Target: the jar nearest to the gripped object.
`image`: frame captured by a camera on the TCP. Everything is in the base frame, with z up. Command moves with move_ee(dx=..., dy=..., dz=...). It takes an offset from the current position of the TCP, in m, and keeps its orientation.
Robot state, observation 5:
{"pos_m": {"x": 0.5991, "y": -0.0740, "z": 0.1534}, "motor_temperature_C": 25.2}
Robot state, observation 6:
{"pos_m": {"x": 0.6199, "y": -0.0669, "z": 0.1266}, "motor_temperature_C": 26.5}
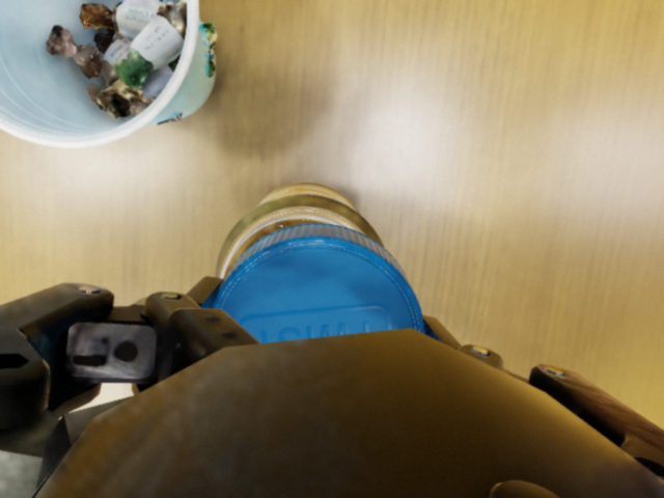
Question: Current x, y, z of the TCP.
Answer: {"x": 0.6199, "y": -0.0669, "z": 0.1266}
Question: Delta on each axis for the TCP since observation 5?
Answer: {"x": 0.0208, "y": 0.0071, "z": -0.0268}
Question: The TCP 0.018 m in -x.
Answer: move_ee(dx=-0.0180, dy=0.0000, dz=0.0000)
